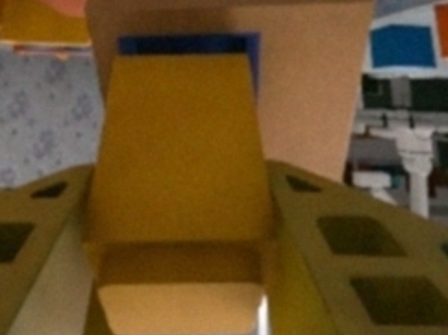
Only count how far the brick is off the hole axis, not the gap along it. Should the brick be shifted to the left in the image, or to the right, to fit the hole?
It should be shifted to the right.
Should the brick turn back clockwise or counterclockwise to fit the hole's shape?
counterclockwise
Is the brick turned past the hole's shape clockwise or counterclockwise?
clockwise
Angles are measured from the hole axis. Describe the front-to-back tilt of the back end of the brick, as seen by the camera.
Leaning away from the camera
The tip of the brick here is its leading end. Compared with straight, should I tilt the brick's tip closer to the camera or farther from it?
Farther from the camera.
